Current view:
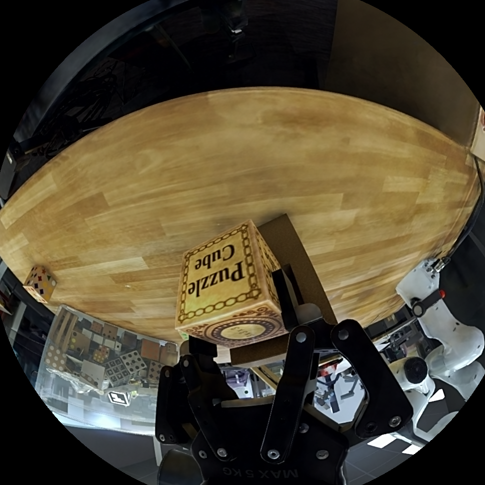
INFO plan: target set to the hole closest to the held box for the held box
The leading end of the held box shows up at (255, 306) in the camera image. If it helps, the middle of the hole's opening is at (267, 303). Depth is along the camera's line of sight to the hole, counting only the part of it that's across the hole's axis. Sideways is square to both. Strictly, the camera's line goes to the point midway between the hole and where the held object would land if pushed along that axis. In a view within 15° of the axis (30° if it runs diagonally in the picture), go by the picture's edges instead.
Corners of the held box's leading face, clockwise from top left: (224, 287), (280, 264), (299, 329), (229, 349)
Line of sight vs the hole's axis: 32°
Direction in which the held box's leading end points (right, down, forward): [0.43, 0.61, 0.67]
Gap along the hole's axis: 11 mm
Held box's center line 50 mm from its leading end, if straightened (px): (220, 276)
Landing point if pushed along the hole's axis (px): (261, 310)

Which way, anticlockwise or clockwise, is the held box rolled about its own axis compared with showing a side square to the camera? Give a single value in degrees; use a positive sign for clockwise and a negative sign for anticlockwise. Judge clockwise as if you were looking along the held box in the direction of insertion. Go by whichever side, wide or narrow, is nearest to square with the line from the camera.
36

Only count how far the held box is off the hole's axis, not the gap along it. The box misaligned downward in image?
Yes

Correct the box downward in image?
No
